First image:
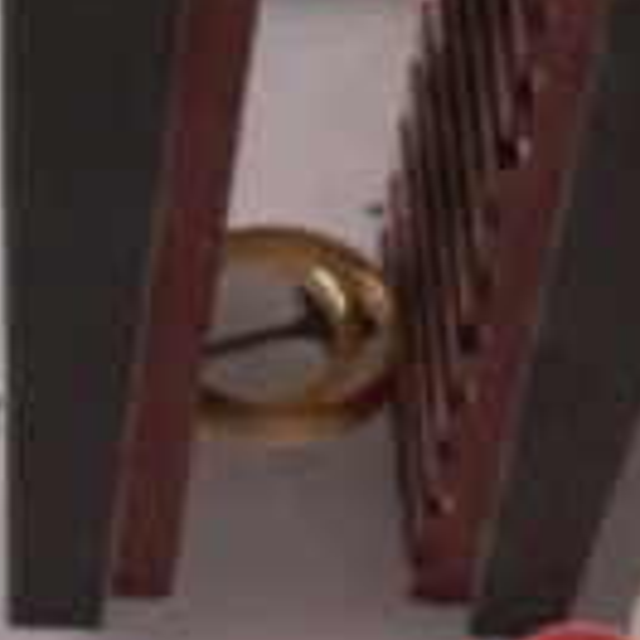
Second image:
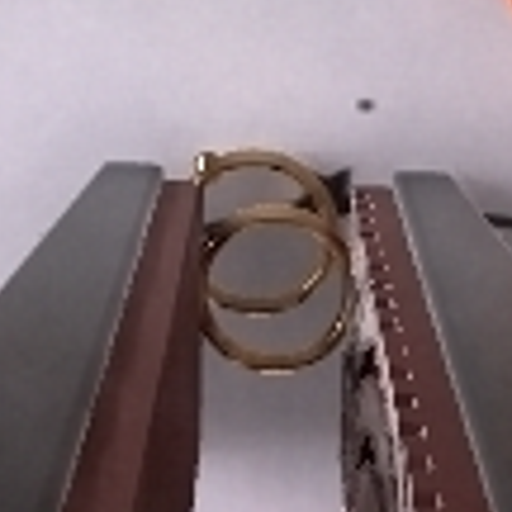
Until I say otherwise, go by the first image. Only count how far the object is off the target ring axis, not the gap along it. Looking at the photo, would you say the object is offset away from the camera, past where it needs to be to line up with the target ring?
No
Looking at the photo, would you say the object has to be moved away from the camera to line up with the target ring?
Yes
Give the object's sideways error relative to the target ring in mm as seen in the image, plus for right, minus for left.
+3 mm
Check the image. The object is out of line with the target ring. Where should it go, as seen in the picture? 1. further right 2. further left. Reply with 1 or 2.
2
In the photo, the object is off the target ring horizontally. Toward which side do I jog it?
The left side
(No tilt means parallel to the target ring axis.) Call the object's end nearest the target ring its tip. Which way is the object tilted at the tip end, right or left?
Left
